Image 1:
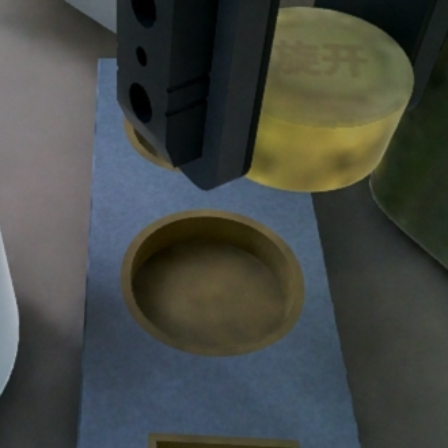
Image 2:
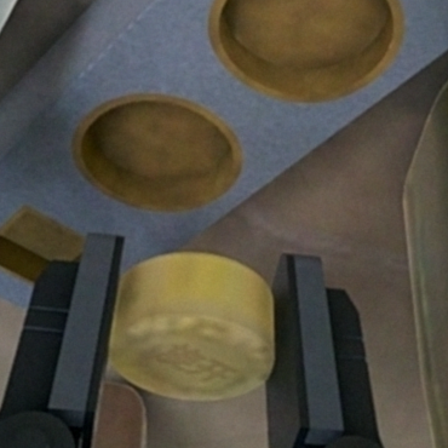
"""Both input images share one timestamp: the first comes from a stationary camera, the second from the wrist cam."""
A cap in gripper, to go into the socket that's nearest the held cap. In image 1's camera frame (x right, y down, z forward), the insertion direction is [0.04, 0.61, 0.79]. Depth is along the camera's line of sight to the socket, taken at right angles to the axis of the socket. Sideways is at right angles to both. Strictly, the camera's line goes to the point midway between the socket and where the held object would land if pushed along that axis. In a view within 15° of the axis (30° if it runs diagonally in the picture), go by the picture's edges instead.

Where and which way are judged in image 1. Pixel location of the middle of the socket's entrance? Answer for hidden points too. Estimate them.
(211, 278)

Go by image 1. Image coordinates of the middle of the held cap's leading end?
(291, 129)

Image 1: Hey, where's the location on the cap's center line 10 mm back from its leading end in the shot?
(307, 84)

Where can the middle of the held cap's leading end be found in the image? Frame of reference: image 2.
(194, 295)

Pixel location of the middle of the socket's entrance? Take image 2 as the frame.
(157, 156)

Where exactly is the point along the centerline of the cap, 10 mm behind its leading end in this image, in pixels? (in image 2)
(189, 343)

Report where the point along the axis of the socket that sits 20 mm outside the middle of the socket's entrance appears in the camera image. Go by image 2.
(145, 226)

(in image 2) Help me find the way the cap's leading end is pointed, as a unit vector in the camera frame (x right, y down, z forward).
[0.02, -0.69, 0.72]

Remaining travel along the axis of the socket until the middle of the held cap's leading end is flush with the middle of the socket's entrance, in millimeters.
35.4 mm

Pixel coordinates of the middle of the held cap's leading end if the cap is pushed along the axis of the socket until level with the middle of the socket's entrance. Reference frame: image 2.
(208, 162)

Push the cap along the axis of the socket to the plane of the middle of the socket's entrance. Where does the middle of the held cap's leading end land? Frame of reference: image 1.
(254, 254)

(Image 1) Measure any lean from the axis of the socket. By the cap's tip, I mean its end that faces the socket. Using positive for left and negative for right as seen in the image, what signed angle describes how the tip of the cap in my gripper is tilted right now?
2.2°

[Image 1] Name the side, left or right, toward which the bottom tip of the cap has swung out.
left

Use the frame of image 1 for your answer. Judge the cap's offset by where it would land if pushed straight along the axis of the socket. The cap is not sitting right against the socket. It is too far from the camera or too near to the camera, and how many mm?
Too far from the camera, by 8.7 mm.

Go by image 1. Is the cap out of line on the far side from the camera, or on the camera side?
On the far side from the camera, 8.7 mm.

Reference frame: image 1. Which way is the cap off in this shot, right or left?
It's off to the right.

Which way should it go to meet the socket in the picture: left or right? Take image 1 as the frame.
Left
